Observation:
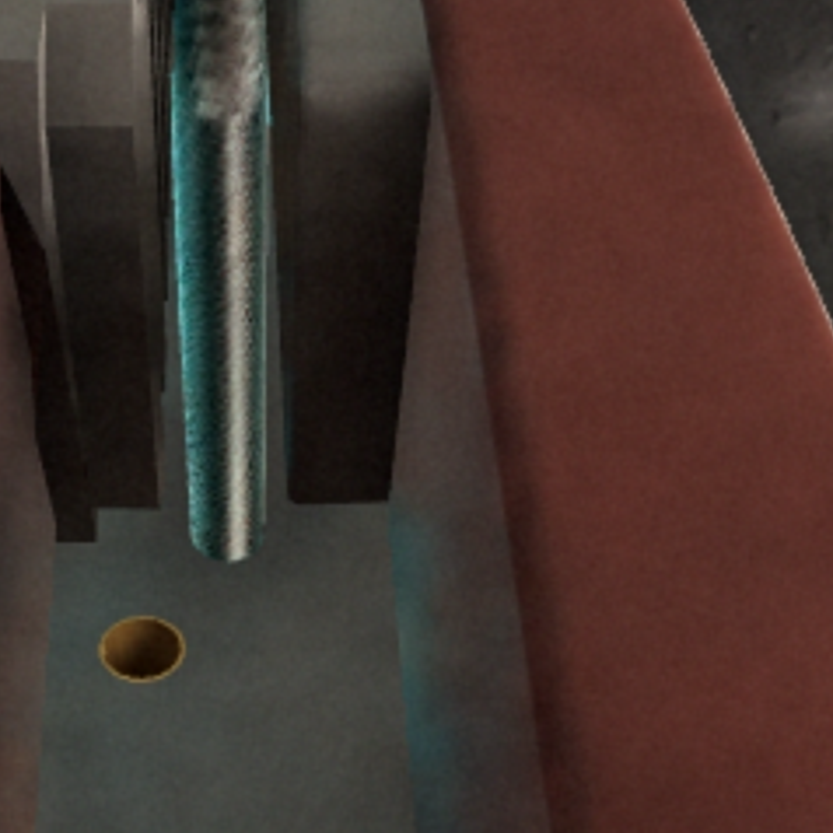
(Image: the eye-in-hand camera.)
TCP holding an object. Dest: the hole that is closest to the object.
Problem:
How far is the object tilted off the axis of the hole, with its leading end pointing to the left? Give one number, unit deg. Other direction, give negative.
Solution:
0

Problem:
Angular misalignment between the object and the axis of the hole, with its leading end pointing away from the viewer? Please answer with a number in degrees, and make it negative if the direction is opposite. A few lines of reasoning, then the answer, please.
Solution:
If it were straight, the object would be seen about 37° from end-on
It's seen about 32° from end-on
Its rear end leans 37 - 32 = 5° toward the viewer, so its leading end points away from the viewer
So: 5

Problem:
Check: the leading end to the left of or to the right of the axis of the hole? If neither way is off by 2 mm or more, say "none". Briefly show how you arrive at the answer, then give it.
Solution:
Leading end at (227, 536), hole at (141, 648)
Gap along the axis ≈ 15.3 mm
Pushed straight in, it lands at (232, 647)
Its miss has a component of 90.2 px to the right
Scale that way ≈ 12.62 px/mm
Offset = 90.2 / 12.62 = 7.1 mm
So: right
